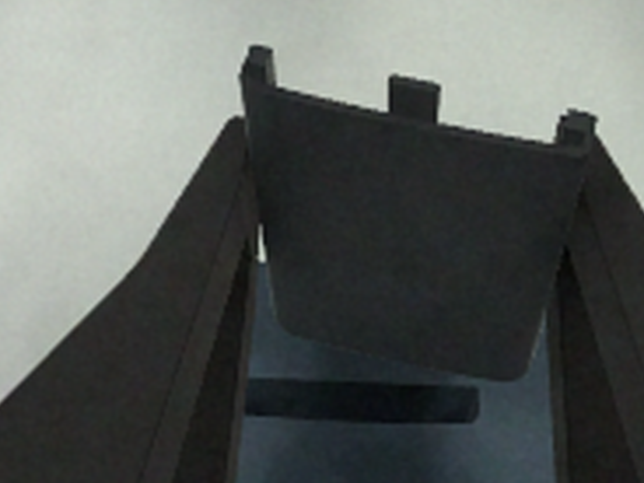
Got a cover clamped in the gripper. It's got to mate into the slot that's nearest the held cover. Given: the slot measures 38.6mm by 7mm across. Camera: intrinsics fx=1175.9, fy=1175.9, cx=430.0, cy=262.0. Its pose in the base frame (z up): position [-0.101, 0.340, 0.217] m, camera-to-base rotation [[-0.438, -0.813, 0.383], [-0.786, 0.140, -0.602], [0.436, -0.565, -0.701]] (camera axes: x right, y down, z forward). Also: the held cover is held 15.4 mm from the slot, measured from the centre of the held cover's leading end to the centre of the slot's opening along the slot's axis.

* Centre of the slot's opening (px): [357, 401]
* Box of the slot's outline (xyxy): [232, 377, 479, 423]
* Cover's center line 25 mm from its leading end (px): [406, 260]
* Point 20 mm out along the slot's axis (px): [368, 342]
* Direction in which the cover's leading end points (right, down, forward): [-0.05, 0.51, 0.86]
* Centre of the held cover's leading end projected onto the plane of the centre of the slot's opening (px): [391, 392]
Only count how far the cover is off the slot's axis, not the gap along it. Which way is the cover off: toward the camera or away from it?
Away from the camera, 2.8 mm.
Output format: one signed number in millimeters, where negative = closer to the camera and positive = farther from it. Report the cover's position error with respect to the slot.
2.8
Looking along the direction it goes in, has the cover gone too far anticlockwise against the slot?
No
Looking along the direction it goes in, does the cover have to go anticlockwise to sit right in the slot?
Yes
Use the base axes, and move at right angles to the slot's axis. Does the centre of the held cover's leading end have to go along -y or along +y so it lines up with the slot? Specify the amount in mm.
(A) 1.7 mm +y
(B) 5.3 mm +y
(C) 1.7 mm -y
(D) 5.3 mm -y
B
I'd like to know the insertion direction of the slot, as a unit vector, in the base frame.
[-0.05, -0.34, -0.94]
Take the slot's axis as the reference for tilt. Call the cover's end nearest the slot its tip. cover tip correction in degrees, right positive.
-4
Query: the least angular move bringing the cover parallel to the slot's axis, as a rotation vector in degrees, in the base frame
[5, -1, 0]
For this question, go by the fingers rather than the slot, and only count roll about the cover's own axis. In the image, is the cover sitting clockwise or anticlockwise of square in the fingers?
clockwise
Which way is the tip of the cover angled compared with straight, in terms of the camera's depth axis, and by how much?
Away from the camera, 2°
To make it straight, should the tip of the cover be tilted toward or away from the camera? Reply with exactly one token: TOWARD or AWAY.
TOWARD
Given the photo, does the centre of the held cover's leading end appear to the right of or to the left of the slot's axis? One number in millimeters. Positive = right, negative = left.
4.9
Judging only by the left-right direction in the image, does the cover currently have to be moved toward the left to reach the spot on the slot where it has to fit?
Yes
